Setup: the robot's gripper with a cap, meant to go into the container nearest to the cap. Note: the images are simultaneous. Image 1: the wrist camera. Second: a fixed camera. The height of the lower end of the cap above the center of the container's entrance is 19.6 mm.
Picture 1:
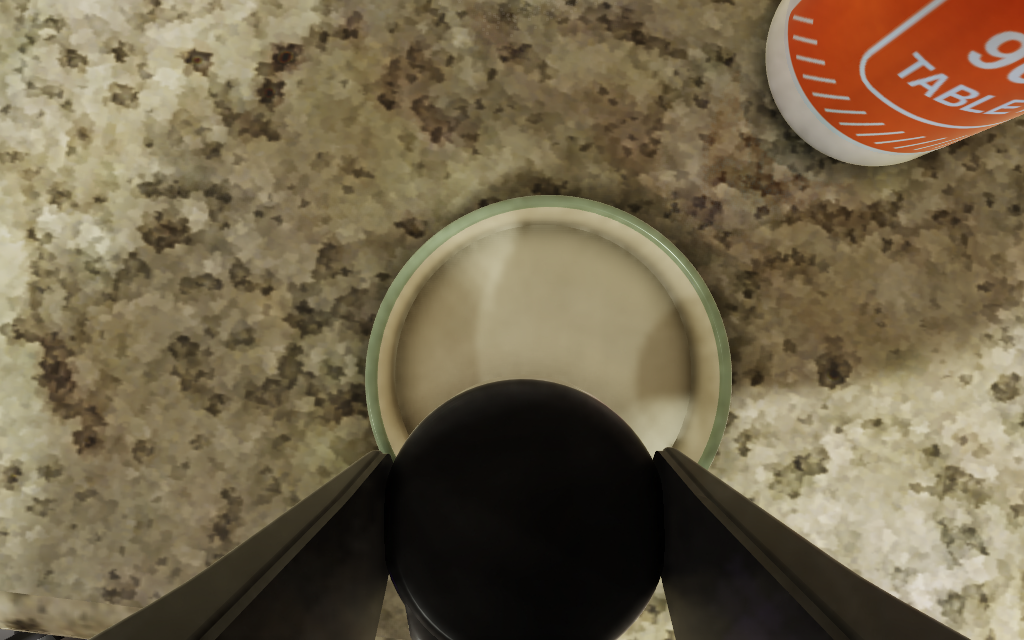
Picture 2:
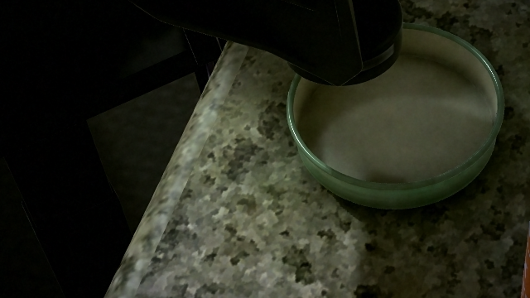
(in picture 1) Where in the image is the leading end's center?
(524, 498)
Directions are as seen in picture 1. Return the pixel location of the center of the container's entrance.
(550, 378)
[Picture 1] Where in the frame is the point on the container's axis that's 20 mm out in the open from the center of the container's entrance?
(561, 388)
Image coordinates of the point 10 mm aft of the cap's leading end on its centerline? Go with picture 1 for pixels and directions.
(523, 518)
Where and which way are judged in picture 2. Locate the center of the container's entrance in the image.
(394, 100)
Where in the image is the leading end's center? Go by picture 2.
(341, 44)
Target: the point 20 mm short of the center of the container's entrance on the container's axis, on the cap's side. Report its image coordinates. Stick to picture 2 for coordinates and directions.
(392, 60)
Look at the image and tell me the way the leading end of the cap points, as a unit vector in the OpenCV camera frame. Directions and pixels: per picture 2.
[0.09, 0.66, 0.75]
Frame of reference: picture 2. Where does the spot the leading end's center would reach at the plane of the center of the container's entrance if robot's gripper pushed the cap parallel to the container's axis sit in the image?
(345, 82)
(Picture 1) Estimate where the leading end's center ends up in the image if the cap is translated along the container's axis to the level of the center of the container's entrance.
(519, 468)
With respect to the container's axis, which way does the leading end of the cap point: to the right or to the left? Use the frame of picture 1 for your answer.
Right
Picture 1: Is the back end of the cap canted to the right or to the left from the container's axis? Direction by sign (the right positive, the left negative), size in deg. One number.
-4
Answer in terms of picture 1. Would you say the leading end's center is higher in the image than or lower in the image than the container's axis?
Lower
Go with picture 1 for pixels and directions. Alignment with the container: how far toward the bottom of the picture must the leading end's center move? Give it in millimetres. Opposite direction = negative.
-17.8
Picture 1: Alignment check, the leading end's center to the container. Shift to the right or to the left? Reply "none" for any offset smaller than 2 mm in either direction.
Right
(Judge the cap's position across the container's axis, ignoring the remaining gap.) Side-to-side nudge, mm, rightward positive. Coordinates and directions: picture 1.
6.1 mm
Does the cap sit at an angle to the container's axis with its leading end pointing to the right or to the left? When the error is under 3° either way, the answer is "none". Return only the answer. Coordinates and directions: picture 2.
none
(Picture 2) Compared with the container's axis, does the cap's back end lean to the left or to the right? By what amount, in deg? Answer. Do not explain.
Right, 1°
